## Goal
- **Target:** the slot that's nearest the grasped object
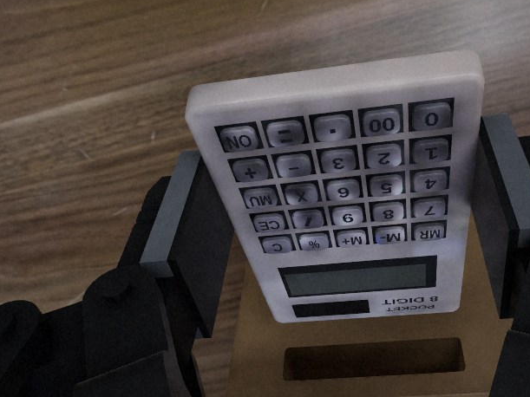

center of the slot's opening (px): [371, 359]
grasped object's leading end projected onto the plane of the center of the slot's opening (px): [372, 359]
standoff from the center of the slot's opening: 28 mm
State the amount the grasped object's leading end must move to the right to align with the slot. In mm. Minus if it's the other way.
0
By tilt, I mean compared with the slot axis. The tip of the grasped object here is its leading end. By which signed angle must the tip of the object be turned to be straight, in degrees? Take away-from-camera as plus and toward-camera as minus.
-11°
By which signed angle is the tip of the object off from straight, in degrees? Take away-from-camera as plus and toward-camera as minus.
+11°
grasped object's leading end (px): [364, 307]
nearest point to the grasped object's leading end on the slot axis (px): [363, 306]
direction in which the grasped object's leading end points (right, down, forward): [0.17, 0.56, 0.81]
